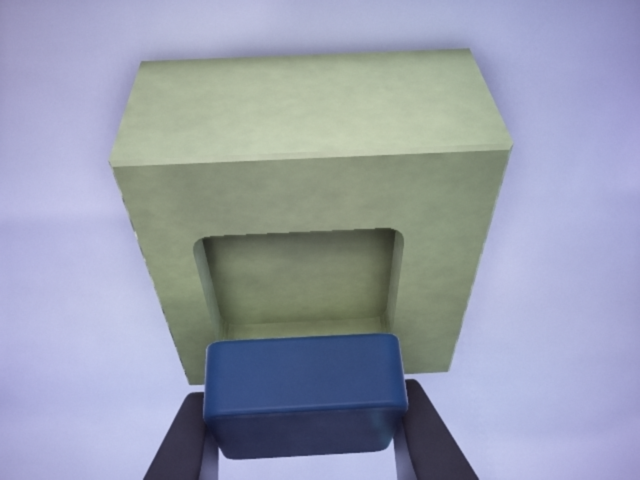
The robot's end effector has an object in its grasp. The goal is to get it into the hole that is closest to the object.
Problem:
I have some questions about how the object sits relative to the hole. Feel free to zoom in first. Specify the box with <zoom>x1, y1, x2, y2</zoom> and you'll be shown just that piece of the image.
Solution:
<zoom>170, 110, 540, 480</zoom>
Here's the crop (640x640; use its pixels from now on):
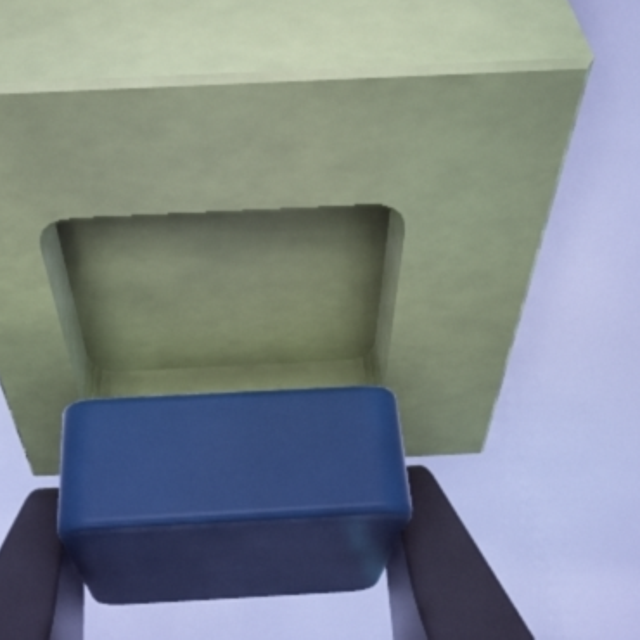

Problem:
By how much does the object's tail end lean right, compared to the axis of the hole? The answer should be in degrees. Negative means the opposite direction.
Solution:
0.7

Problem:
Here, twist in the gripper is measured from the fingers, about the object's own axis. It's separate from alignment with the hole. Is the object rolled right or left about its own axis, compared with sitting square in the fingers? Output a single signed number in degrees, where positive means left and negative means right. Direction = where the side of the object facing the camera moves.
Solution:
-1.3

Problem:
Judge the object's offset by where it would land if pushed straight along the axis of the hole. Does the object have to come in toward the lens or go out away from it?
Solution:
in

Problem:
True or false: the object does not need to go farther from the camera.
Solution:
True

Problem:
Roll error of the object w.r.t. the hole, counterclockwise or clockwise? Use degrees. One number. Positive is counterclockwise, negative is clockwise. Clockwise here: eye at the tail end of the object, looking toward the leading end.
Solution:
-1.4

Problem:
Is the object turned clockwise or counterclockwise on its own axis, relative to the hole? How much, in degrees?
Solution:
Clockwise, 1.4°

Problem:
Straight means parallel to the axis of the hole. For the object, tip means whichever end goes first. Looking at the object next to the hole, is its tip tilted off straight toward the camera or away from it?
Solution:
Its tip is tilted off toward the camera.

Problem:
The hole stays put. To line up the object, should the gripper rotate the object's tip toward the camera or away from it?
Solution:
Rotate the tip 11.1° away from the camera.
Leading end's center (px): (231, 449)
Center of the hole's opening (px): (228, 326)
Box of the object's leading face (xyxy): [57, 381, 400, 502]
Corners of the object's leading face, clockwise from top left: (57, 397), (400, 381), (363, 488), (98, 502)
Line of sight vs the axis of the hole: 52.2°
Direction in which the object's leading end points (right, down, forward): [-0.06, -0.84, 0.54]

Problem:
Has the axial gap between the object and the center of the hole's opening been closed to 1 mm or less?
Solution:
No
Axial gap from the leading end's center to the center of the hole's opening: 7.0 mm
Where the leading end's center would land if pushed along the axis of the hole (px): (229, 394)
